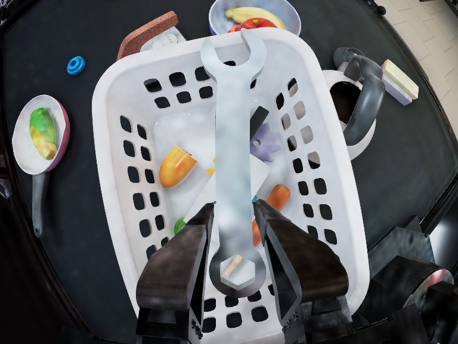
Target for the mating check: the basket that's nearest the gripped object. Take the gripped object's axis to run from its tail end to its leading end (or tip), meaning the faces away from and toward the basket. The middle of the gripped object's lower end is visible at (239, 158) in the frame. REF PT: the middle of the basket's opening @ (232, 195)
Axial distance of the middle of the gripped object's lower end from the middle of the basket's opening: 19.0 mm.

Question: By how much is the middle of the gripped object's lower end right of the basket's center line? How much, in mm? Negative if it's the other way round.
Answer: +3.3
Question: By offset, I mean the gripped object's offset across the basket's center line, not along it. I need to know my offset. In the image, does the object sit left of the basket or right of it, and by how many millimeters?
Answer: Right of it, 3.3 mm
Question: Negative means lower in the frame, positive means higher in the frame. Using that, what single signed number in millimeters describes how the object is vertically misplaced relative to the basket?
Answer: +24.5 mm
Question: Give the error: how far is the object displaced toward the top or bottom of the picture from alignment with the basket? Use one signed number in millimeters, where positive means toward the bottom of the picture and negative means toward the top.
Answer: -24.5 mm
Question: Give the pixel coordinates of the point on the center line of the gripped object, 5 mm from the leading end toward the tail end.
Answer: (239, 157)
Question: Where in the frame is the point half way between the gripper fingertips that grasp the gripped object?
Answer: (234, 204)
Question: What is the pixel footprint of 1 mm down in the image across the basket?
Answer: 1.4
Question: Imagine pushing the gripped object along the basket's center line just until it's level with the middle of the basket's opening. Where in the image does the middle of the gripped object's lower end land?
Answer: (237, 161)
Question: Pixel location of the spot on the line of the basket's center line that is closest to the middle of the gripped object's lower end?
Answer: (234, 196)
